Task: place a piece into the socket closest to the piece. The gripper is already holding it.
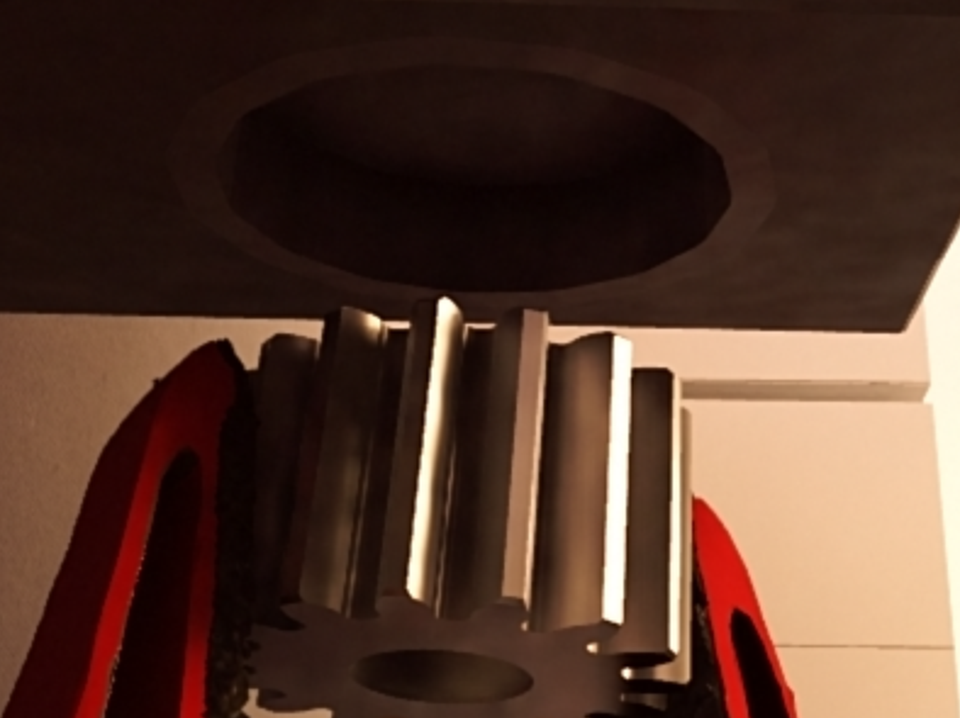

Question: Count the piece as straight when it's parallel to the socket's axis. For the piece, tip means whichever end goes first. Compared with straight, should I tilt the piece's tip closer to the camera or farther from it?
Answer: Closer to the camera.
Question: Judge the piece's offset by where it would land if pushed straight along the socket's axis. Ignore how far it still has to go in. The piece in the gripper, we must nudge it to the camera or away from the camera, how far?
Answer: To the camera, 14.4 mm.
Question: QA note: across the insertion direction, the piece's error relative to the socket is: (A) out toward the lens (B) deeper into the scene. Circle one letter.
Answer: B
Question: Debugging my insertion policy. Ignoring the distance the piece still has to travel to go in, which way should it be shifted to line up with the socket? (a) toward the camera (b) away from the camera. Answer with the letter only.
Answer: a
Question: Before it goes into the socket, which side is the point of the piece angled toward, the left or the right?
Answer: It's angled toward the right.
